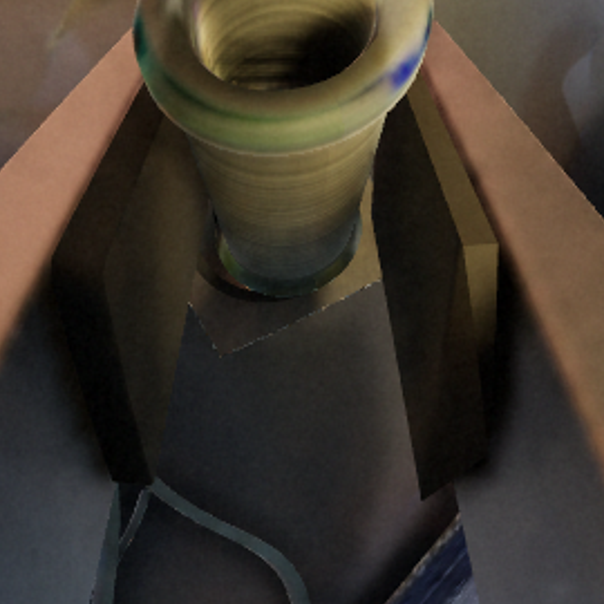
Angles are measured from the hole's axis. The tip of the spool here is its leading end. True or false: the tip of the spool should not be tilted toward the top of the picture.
False
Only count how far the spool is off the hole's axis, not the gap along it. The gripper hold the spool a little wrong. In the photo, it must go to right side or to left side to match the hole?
Left side
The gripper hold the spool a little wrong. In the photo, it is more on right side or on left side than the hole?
Right side
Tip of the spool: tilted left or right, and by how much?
Right by 4°
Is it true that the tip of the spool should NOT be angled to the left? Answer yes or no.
no
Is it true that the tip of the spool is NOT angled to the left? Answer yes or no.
yes
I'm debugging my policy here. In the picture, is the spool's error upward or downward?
Upward
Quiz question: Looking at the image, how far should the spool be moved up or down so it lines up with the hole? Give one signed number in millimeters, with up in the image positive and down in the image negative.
-0.6 mm
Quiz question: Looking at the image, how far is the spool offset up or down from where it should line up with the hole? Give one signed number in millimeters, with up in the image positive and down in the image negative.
+0.6 mm
